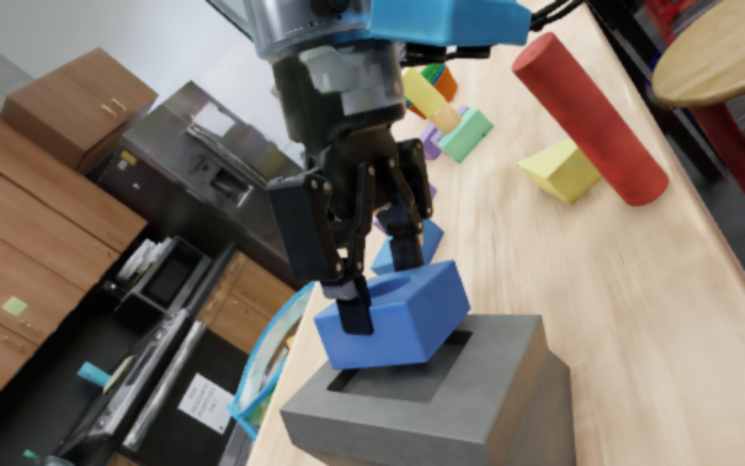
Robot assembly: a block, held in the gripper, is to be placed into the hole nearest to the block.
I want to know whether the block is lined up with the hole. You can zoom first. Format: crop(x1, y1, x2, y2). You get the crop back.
crop(210, 156, 520, 466)
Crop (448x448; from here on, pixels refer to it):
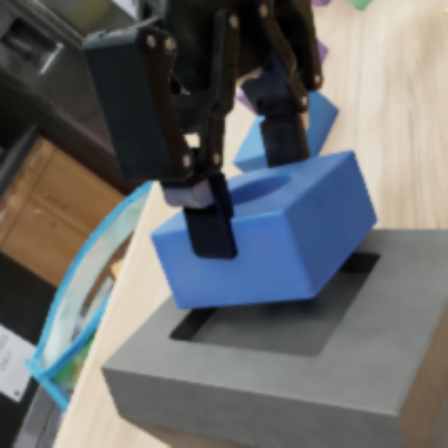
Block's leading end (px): (280, 264)
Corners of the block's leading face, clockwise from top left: (174, 311), (255, 238), (381, 219), (314, 299)
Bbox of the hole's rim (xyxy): [164, 249, 383, 358]
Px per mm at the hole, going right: 2.2
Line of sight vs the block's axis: 70.7°
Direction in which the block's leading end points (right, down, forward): [0.35, 0.93, 0.12]
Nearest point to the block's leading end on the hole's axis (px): (271, 276)
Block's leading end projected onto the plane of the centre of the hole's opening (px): (285, 282)

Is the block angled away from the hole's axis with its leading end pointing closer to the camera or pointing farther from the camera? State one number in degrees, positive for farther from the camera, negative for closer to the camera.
-8.8

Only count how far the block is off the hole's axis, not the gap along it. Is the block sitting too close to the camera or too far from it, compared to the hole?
Too far

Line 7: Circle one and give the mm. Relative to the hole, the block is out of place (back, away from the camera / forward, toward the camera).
Back, away from the camera, 8 mm

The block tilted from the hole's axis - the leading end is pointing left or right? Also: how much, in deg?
4.2° right

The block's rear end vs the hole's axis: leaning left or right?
Left

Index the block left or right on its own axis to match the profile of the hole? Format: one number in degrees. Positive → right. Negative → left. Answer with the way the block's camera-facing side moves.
-0.5
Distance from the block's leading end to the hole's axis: 10 mm
